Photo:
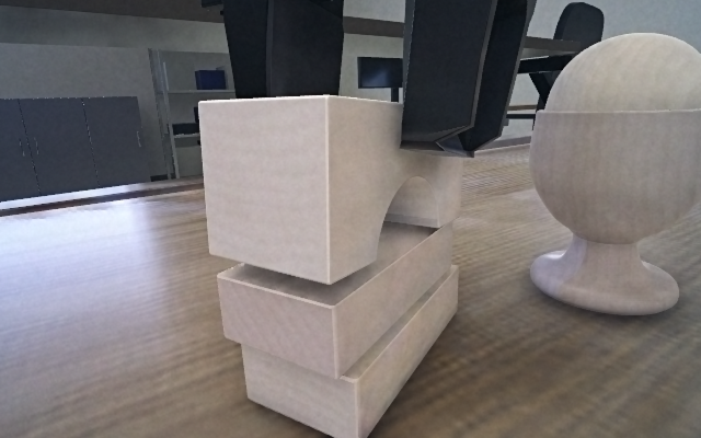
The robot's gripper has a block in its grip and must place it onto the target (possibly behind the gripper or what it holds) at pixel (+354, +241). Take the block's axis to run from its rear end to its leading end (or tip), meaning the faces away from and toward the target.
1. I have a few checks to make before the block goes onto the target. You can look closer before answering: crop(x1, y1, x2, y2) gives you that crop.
crop(140, 8, 570, 438)
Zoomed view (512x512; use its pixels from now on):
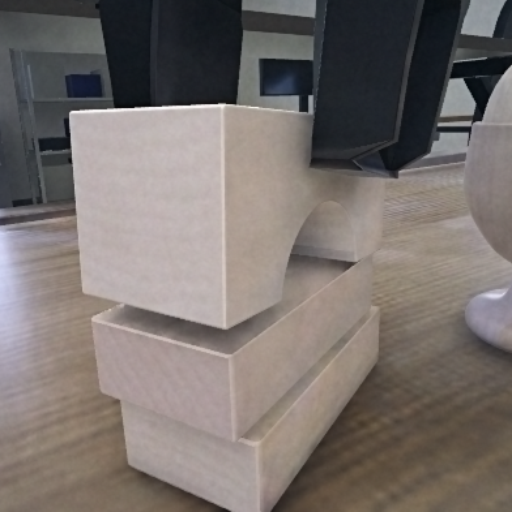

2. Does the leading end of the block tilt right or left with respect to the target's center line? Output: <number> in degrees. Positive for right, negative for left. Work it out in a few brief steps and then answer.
Leading end at (258, 268)
20 mm back along its center line: (258, 166)
If it were straight, that would be at (254, 166)
The difference has a component of 3.9 px right
At about 5.31 px/mm, that's 3.9 / 5.31 = 0.7 mm
Its rear end leans asin(0.7 / 20) = 2° that way, so its leading end points left
Answer: -2

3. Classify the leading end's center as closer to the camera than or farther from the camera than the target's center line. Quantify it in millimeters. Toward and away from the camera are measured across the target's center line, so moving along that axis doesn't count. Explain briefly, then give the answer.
Leading end at (258, 268), target at (255, 278)
Gap along the axis ≈ 2.5 mm
Pushed straight on, it lands at (258, 280)
Its miss has a component of 2.5 px closer to the camera
Scale that way ≈ 1.6 px/mm
Offset = 2.5 / 1.6 = 1.6 mm
Answer: Closer, 1.6 mm

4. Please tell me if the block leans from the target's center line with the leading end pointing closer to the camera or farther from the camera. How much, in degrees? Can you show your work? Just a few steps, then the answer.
If it were straight, the block would be seen about 72° from end-on
It's seen about 76° from end-on
Its rear end leans 76 - 72 = 4° farther from the camera, so its leading end points closer to the camera
Answer: Closer, 4 degrees

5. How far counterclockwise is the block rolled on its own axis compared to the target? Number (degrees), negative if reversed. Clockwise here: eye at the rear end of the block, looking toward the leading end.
-1

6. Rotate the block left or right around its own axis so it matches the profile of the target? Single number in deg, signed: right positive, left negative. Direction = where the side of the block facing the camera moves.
1

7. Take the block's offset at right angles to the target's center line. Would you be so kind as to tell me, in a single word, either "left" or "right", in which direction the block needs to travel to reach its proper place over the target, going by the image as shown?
left
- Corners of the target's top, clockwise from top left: (86, 316), (267, 237), (376, 250), (231, 356)
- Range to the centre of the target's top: 10.1 cm
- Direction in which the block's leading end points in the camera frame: [0.00, 0.98, 0.22]
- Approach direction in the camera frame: [0.03, 0.96, 0.27]
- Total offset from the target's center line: 1.7 mm
